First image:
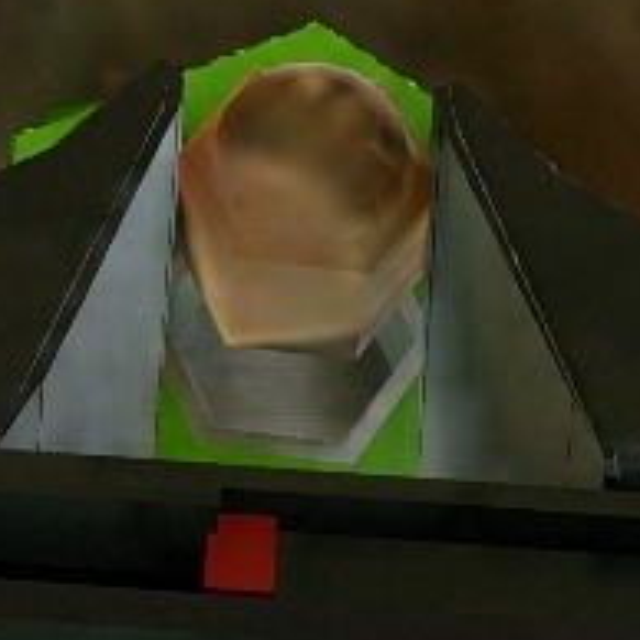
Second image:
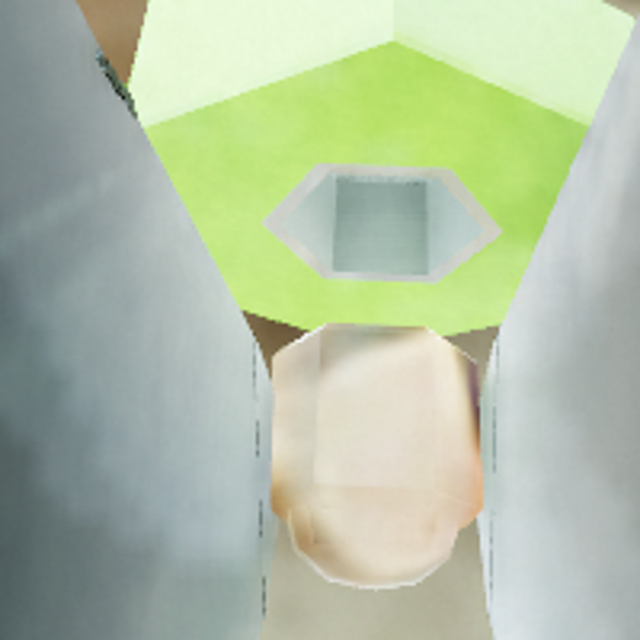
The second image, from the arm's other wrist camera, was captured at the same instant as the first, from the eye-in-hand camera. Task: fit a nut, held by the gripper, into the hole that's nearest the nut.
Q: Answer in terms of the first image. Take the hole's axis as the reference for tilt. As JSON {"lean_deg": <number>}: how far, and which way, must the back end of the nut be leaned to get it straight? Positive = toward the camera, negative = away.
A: {"lean_deg": 8}
